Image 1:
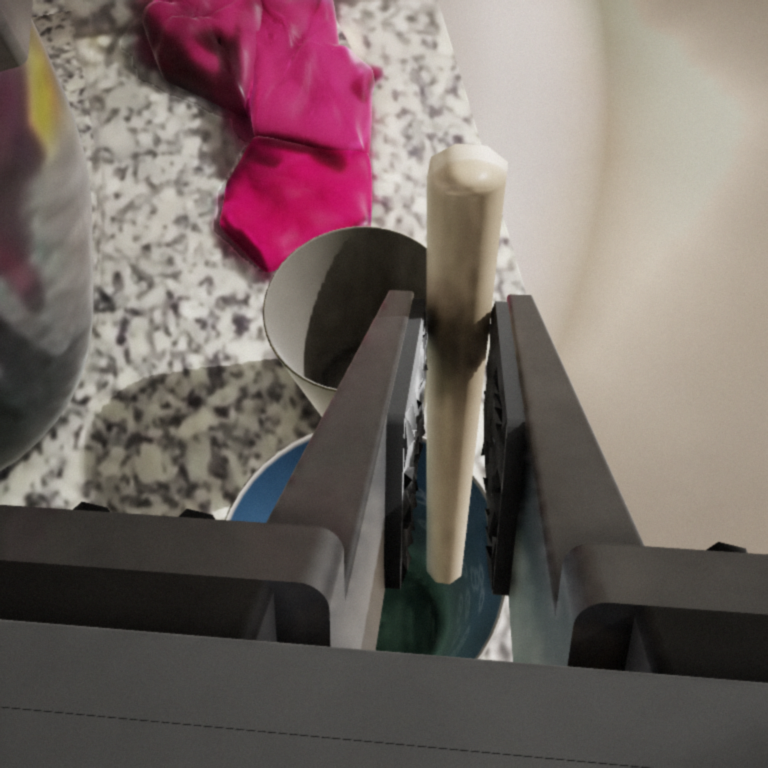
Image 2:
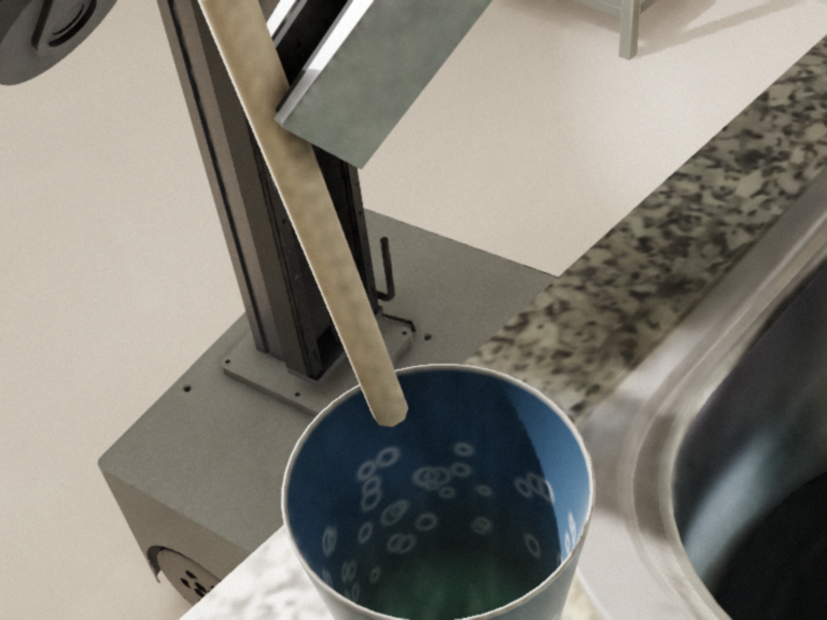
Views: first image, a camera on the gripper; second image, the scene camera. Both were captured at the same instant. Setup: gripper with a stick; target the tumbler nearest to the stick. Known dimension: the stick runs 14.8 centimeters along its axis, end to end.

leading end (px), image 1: (444, 566)
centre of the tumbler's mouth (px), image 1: (360, 561)
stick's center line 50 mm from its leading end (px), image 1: (448, 493)
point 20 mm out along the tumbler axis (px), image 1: (354, 546)
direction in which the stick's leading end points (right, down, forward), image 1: [0.05, 0.55, 0.83]
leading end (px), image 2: (390, 411)
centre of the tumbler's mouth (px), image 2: (436, 480)
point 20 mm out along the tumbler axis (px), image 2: (431, 438)
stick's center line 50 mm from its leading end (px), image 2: (349, 307)
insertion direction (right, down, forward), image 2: [0.08, 0.70, 0.71]
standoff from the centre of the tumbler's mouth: 5.3 mm
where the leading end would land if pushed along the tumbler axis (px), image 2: (392, 422)
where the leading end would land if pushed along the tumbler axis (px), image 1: (444, 570)
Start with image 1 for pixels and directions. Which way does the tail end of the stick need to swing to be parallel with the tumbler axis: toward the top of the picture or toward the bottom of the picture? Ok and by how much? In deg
down, 8.4°
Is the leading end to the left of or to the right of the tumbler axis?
right
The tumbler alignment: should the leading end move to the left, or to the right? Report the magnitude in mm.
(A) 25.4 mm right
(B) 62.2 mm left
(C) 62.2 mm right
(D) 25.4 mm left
D
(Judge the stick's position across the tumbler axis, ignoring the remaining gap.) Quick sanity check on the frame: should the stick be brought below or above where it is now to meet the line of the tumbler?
Above
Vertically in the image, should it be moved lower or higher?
Higher
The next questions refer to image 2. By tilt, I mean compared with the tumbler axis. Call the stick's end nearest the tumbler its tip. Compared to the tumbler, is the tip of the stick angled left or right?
Right.
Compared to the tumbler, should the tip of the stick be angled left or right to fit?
Left.
